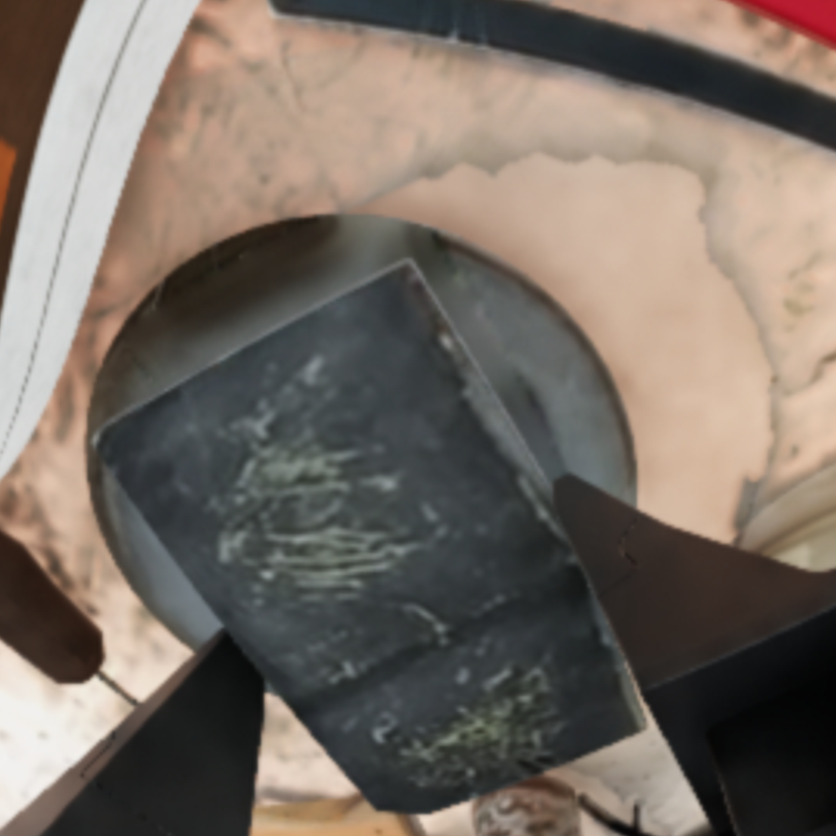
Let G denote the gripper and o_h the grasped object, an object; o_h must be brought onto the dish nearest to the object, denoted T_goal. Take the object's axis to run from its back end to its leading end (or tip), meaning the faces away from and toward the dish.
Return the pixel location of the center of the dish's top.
(349, 512)
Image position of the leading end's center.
(399, 571)
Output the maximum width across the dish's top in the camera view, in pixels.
551 px
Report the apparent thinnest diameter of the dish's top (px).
485 px
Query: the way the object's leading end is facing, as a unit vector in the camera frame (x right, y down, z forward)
[0.08, -0.41, 0.91]
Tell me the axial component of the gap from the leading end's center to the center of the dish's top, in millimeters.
31.2 mm
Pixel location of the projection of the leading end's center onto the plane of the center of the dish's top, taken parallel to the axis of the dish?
(407, 496)
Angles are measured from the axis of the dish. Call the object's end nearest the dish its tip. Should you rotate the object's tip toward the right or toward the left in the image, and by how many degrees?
Toward the left, 2°
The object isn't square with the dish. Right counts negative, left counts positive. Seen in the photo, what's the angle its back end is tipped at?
2°
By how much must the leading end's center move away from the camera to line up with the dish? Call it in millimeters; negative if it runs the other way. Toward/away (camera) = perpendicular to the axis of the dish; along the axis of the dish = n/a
7.3
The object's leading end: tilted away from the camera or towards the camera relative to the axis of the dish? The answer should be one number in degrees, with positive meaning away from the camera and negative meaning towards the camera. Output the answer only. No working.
3
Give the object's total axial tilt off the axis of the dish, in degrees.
4 degrees
